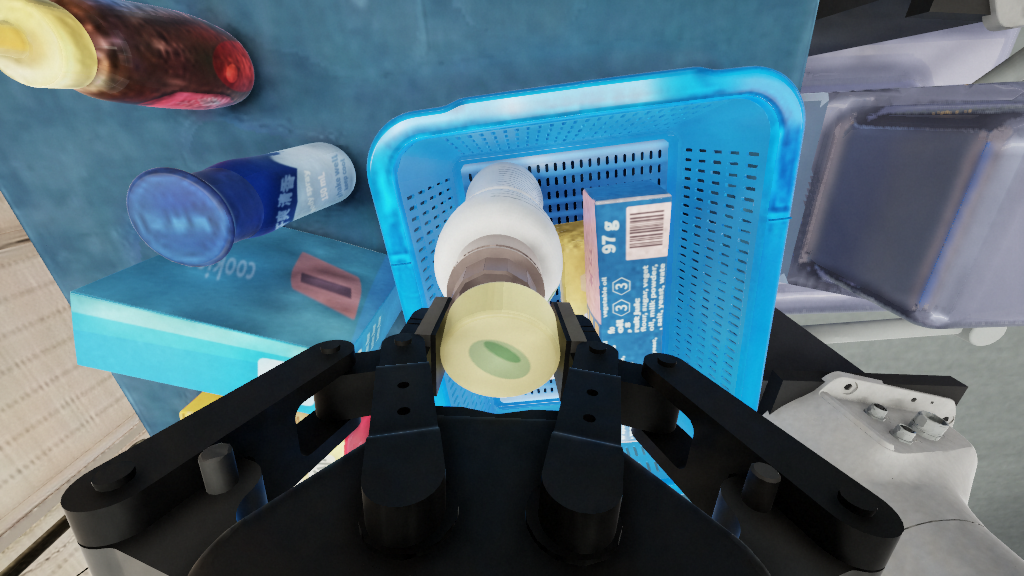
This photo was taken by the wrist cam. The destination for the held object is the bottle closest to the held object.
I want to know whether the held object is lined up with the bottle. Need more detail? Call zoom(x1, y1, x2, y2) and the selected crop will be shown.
zoom(420, 220, 610, 410)
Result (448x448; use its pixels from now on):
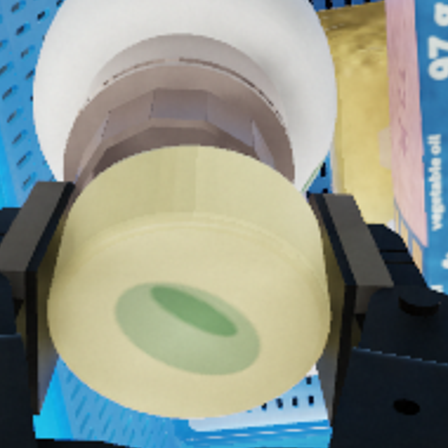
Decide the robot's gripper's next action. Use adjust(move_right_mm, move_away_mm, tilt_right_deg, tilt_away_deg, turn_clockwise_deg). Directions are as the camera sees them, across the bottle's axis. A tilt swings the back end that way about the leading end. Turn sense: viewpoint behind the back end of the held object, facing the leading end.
adjust(-3.1, -1.0, -1, -11, 0)
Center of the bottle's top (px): (175, 213)
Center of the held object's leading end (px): (192, 247)
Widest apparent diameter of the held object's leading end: 256 px
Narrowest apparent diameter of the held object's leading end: 195 px
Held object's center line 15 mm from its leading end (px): (189, 315)
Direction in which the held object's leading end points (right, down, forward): [0.01, -0.58, 0.82]
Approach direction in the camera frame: [0.00, -0.41, 0.91]
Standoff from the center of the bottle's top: 9.0 mm
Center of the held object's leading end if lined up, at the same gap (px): (173, 240)
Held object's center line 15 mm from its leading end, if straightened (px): (189, 299)
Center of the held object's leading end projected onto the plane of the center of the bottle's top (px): (194, 220)
